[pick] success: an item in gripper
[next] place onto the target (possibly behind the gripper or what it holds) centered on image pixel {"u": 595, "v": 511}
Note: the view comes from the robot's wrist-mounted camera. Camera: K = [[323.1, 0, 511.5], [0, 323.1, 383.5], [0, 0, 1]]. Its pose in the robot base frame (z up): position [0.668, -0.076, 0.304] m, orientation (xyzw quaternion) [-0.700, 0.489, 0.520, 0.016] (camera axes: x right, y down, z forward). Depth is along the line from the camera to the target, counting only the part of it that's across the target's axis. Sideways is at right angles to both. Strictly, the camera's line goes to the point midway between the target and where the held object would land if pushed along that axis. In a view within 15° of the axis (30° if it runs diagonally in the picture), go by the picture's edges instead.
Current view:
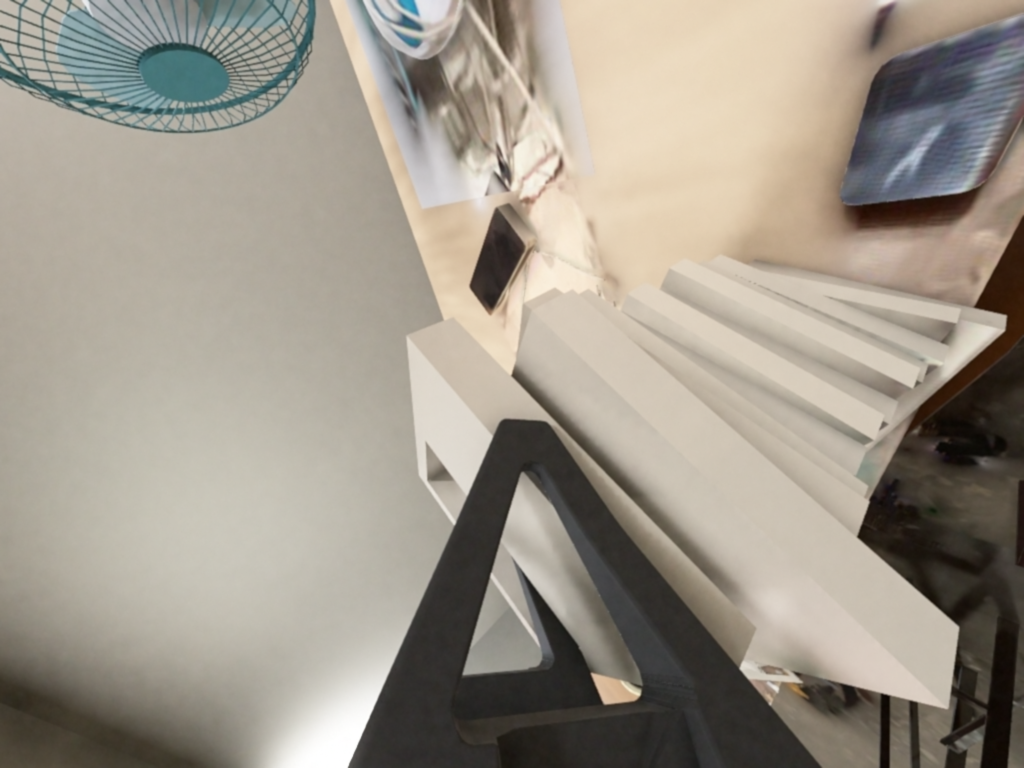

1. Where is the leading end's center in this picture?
[525, 502]

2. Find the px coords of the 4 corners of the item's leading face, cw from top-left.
[453, 316], [756, 628], [575, 631], [444, 458]

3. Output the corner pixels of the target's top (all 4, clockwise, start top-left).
[530, 309], [952, 712], [633, 632], [486, 450]

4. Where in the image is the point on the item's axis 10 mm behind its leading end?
[508, 517]

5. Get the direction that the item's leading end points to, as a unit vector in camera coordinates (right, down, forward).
[0.74, -0.43, 0.52]

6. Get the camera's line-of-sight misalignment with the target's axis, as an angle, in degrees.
66

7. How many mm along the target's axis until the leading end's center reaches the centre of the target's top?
15 mm

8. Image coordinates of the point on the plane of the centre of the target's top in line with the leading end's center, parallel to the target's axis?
[549, 480]

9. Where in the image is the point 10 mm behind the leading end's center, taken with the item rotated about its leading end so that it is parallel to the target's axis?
[508, 517]

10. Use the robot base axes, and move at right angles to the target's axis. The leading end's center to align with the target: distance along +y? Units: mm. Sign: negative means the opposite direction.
-25

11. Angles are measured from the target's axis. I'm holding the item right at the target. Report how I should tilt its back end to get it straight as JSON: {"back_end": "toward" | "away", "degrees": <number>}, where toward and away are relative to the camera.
{"back_end": "away", "degrees": 4}

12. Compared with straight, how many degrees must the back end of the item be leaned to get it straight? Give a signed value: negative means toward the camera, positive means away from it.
+4°

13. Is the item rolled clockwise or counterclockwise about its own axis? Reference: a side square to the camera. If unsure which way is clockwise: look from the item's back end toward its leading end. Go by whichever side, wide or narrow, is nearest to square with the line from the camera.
Counterclockwise

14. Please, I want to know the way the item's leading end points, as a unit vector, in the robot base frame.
[-0.08, 0.01, -1.00]

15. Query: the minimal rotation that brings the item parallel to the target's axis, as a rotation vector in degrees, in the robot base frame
[0, -4, 0]

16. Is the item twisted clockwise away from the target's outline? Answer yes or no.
No

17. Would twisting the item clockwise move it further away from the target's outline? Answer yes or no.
No

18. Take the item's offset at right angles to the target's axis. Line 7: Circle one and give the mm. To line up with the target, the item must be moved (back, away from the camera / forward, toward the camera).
Forward, toward the camera, 14 mm

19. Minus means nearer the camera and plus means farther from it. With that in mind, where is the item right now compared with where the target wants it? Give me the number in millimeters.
+14 mm

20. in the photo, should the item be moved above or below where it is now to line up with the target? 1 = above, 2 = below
2

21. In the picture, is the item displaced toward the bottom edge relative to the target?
No

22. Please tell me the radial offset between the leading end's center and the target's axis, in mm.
26
